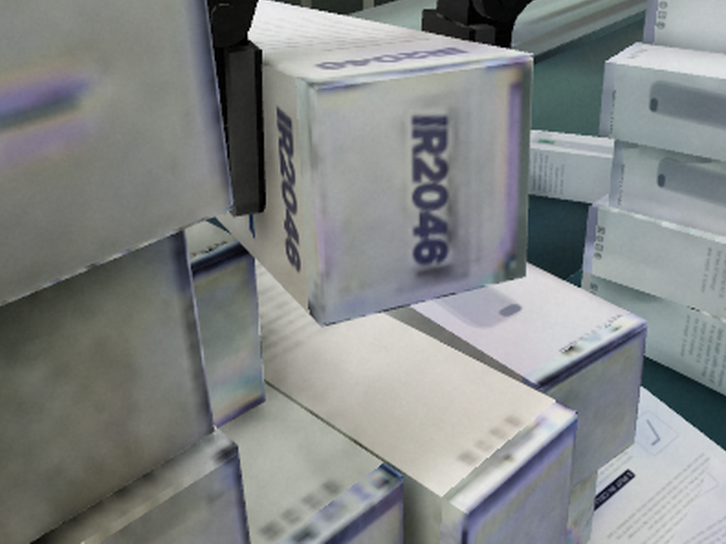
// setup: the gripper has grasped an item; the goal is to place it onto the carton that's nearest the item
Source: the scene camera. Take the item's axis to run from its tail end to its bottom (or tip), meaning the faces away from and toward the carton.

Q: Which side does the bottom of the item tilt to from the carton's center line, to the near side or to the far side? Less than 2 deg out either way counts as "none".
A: Near side

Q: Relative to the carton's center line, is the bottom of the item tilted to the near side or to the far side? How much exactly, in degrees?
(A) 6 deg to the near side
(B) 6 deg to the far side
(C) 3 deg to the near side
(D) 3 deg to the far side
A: A

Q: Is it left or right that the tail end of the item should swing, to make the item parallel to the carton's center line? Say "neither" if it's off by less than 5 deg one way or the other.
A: neither

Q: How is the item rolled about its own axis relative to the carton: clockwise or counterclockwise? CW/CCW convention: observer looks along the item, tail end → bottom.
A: Clockwise

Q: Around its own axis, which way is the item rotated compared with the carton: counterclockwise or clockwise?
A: Clockwise

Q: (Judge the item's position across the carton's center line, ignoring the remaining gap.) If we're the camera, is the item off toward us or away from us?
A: away from us

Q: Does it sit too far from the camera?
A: Yes.
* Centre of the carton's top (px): (292, 324)
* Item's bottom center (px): (280, 188)
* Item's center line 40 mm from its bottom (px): (271, 50)
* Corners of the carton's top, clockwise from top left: (88, 262), (196, 217), (581, 410), (465, 514)
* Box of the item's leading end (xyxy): [138, 120, 528, 329]
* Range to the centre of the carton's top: 26.1 cm
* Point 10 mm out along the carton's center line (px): (290, 296)
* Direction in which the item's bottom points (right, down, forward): [0.05, 0.95, 0.32]
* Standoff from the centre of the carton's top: 45 mm
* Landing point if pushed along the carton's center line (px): (291, 319)
